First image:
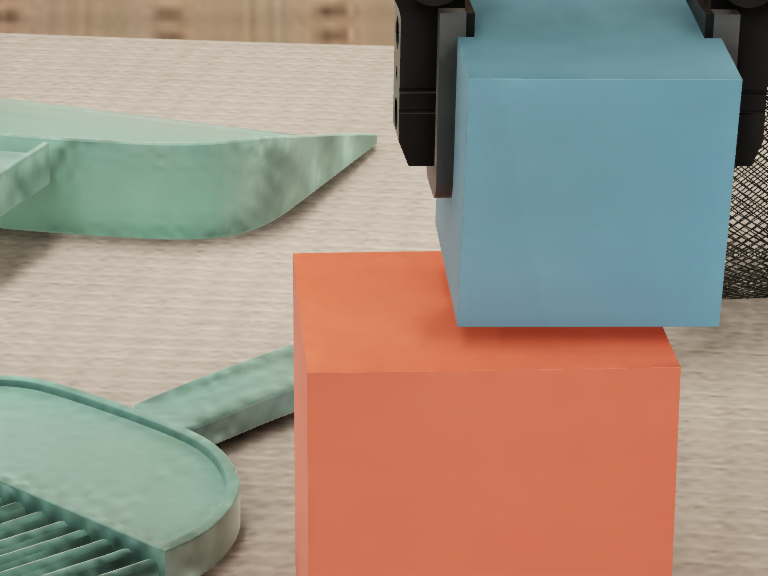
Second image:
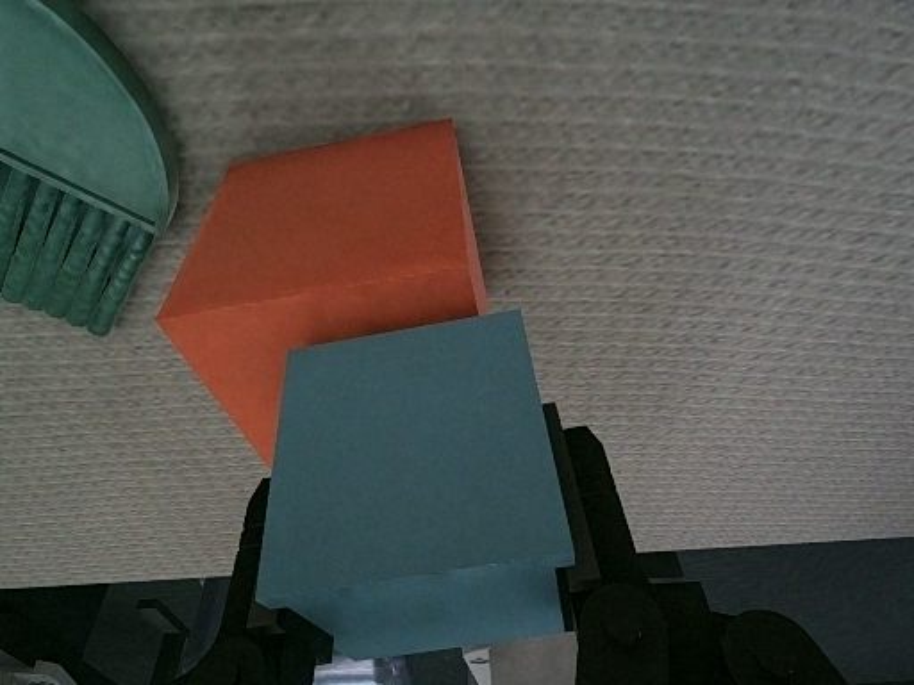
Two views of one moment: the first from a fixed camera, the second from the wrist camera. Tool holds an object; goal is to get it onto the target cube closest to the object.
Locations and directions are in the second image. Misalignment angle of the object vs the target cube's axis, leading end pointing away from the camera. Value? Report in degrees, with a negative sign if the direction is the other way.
-5
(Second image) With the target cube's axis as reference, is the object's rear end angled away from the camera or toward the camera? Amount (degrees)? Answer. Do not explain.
away, 5°
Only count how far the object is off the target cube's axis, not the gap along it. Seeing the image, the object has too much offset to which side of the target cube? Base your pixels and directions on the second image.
The right
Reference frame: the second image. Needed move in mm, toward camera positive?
-7.3 mm
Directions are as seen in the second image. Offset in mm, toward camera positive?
7.3 mm
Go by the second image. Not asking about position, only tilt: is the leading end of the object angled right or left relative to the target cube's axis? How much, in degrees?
left, 2°
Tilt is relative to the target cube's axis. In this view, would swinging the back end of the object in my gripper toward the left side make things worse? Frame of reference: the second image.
No
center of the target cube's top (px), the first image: x=476, y=305
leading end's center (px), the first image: x=572, y=273
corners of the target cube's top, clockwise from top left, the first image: x=290, y=252, x=629, y=247, x=682, y=364, x=305, y=370
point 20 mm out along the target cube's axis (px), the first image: x=478, y=208
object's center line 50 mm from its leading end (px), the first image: x=587, y=32
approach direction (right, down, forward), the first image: [-0.01, 0.95, 0.33]
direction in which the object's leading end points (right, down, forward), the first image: [-0.03, 0.91, 0.41]
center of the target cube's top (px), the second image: x=356, y=394
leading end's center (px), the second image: x=427, y=395
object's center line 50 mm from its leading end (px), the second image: x=441, y=617
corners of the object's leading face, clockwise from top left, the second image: x=286, y=350, x=520, y=307, x=536, y=431, x=359, y=460
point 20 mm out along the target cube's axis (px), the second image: x=349, y=461
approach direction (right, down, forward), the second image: [-0.05, -0.71, 0.71]
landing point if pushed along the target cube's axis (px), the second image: x=427, y=378
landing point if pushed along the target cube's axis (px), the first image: x=571, y=300
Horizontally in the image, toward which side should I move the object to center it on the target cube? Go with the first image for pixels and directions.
The left.
